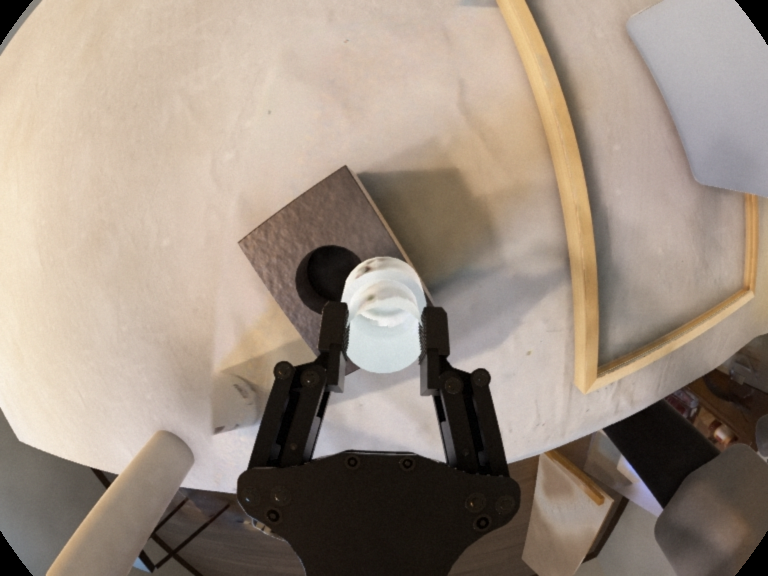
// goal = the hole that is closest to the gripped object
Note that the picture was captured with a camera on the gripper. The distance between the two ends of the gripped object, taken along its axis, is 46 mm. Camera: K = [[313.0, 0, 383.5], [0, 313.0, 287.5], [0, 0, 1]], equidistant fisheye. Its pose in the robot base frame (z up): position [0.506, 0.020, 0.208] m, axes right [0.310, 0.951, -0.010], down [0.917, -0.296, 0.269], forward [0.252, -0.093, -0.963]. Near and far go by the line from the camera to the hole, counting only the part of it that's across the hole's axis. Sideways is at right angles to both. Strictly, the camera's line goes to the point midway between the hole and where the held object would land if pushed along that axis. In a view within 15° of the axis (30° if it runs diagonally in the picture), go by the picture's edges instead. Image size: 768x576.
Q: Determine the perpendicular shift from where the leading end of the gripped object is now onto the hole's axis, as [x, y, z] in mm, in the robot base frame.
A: [-10.7, -25.8, 0.0]
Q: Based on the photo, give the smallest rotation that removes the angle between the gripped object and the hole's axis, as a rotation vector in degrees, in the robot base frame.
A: [-2, -8, 0]
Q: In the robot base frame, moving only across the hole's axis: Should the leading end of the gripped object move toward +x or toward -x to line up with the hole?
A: -x
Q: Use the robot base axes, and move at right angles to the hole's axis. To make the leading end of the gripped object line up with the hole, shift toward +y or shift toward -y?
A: -y
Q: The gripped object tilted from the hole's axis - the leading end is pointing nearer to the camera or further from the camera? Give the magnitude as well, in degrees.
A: nearer, 8°
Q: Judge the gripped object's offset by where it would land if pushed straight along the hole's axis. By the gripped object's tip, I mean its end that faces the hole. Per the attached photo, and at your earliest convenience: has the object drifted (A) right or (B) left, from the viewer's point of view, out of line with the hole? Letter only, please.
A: A
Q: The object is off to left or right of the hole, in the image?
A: Right
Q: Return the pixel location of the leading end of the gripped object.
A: [382, 291]
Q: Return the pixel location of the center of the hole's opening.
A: [330, 281]
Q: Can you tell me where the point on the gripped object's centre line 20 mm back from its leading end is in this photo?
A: [382, 310]
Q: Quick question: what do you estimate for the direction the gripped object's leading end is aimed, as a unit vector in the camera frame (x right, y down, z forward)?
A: [0.00, -0.41, 0.91]
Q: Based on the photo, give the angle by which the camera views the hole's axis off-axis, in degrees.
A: 18°
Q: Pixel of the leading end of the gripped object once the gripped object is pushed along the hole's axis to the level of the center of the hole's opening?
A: [383, 285]
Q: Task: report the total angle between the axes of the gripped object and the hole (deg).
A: 8°
